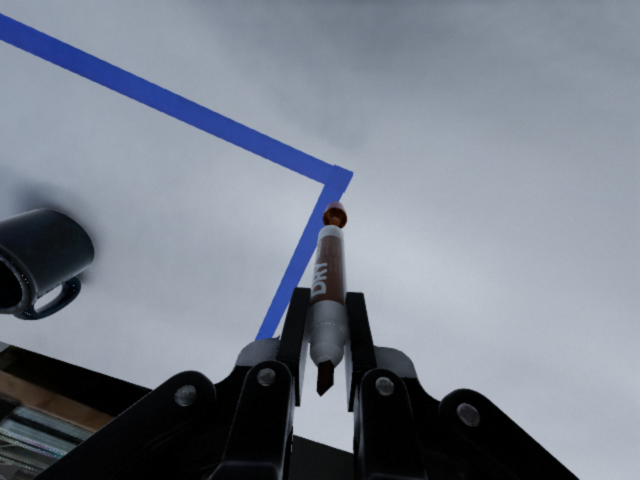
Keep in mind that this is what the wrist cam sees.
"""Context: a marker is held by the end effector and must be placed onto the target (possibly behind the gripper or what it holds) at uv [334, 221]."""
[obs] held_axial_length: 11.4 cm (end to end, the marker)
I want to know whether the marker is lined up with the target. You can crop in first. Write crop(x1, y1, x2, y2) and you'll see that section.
crop(280, 170, 380, 270)
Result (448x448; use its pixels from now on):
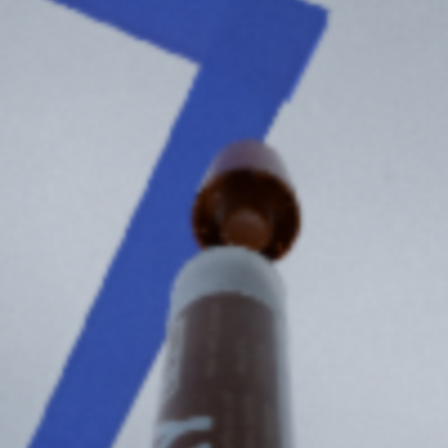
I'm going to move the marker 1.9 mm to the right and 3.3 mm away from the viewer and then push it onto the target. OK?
No. That move goes the wrong way. Move the marker 1.9 mm to the right and 3.3 mm toward the viewer. Then guide it straight on.
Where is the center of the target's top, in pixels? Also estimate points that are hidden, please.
[245, 232]
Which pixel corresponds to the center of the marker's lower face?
[229, 297]
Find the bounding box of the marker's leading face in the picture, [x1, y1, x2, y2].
[172, 244, 286, 349]
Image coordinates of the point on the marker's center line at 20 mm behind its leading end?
[227, 357]
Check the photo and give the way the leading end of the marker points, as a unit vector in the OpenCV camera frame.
[0.05, -0.42, 0.90]
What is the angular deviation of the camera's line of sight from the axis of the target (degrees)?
22.0 degrees
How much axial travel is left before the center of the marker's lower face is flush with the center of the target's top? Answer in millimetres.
19.3 mm
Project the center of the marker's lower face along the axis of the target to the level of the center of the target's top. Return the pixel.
[232, 249]
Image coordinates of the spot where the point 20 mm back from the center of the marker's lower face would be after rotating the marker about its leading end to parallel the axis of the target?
[224, 358]
